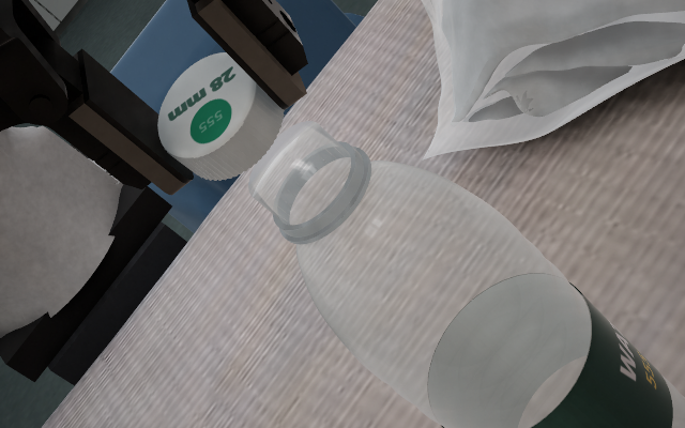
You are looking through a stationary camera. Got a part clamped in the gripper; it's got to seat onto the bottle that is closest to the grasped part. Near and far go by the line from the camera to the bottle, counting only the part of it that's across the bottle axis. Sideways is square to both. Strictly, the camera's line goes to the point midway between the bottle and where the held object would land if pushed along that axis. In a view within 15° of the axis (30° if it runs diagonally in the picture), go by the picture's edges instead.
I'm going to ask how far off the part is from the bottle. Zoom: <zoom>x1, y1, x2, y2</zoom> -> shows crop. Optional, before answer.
<zoom>160, 10, 380, 230</zoom>
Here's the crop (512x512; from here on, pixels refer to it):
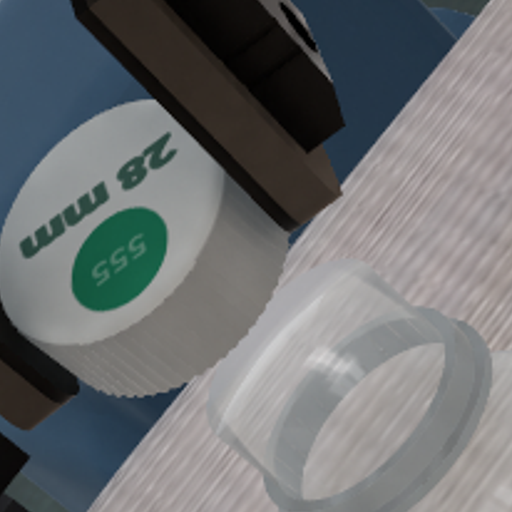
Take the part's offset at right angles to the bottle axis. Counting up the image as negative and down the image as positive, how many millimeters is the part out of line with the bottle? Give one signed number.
+2.5 mm
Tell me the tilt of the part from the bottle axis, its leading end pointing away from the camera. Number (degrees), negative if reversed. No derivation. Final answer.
17.2
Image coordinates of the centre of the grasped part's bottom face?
(174, 273)
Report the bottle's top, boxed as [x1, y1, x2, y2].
[206, 258, 378, 442]
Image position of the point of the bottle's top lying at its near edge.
(332, 386)
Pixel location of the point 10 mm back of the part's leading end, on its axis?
(120, 228)
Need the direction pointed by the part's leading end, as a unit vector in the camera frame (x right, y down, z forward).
[0.50, 0.42, 0.75]
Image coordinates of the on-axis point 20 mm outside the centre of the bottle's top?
(170, 239)
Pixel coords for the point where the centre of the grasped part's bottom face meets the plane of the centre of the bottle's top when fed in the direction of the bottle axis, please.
(277, 365)
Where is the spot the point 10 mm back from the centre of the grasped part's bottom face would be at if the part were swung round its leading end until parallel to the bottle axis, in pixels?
(110, 216)
